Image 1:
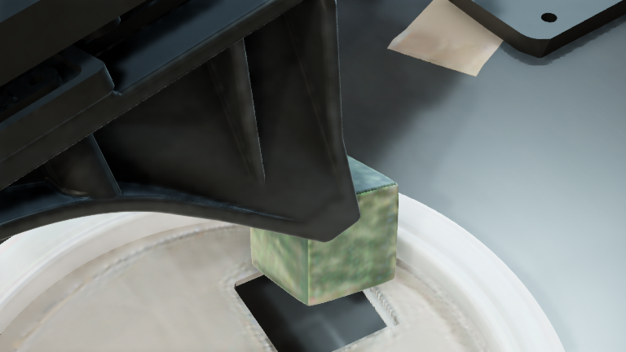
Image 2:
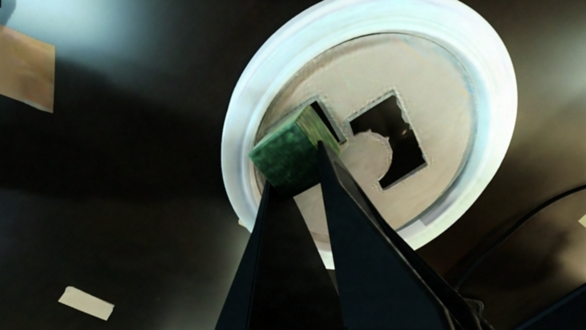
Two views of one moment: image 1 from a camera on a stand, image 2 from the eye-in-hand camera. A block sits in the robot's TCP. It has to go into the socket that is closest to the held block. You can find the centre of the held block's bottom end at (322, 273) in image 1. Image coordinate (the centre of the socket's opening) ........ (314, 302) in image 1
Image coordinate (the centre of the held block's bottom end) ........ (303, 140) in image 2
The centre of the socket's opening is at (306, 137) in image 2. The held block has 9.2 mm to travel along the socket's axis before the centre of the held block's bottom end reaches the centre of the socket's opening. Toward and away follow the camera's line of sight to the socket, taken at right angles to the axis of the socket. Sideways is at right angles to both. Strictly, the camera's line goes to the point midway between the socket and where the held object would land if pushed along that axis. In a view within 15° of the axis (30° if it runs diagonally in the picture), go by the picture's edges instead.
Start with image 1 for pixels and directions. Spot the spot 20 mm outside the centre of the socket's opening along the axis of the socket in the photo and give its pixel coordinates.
(313, 255)
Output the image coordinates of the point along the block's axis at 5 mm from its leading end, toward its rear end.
(322, 257)
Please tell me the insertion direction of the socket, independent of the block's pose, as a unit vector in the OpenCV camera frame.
[0.02, 0.71, 0.70]
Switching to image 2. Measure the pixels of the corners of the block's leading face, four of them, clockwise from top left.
(267, 133), (309, 102), (342, 147), (299, 173)
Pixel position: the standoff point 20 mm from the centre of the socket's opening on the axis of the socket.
(313, 151)
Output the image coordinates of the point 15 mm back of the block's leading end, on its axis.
(297, 151)
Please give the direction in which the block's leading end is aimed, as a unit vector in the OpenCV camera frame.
[0.25, -0.46, 0.85]
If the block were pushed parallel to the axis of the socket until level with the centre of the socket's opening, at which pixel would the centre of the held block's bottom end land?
(301, 134)
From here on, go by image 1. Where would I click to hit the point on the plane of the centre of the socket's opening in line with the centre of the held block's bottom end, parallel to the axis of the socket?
(323, 294)
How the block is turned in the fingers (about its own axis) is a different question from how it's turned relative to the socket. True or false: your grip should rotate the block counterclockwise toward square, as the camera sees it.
True
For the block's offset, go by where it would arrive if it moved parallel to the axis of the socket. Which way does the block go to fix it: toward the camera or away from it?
Toward the camera, 3 mm.
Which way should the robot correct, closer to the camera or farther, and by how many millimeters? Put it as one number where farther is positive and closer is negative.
-3 mm
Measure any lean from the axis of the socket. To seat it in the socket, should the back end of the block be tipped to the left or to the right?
left
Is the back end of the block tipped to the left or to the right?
right
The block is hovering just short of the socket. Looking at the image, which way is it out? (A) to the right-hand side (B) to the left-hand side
A
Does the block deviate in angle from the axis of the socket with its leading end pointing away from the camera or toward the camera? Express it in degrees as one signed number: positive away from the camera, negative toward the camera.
-22
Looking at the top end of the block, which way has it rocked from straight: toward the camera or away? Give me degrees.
Away from the camera, 22°
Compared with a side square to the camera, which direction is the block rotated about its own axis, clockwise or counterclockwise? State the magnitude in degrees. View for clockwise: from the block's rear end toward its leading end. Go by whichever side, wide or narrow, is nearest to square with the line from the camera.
34° counterclockwise
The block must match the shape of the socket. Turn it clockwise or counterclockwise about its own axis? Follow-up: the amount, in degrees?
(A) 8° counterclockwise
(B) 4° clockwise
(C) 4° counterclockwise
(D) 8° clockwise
B
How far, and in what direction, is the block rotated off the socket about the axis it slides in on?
4 degrees counterclockwise
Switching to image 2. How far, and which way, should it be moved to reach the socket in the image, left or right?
2 mm right
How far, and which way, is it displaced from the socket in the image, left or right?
2 mm left
